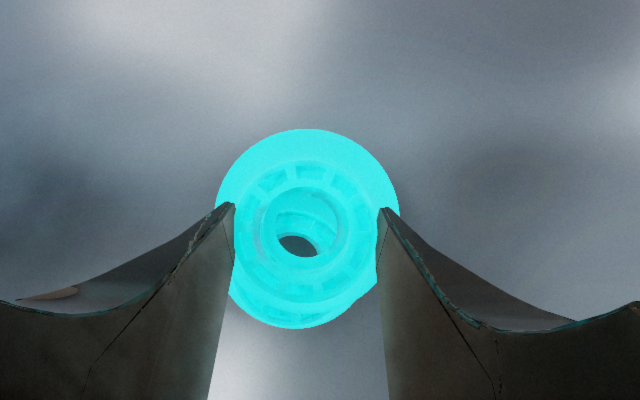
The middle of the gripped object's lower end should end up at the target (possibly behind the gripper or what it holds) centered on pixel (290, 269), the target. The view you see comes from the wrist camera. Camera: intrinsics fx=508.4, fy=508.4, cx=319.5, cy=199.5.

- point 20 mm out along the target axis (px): [286, 285]
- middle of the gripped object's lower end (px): [306, 222]
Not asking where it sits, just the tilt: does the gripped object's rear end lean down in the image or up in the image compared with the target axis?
up
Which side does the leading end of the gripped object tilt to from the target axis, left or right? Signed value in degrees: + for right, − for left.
-0.3
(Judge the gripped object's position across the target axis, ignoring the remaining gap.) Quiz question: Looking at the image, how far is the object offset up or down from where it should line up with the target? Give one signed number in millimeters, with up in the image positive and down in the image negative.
+17.5 mm
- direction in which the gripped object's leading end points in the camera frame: [0.00, -0.08, 1.00]
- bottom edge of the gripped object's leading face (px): [307, 312]
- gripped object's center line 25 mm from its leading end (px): [304, 232]
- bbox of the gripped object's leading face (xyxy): [214, 129, 399, 312]
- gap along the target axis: 4.2 mm
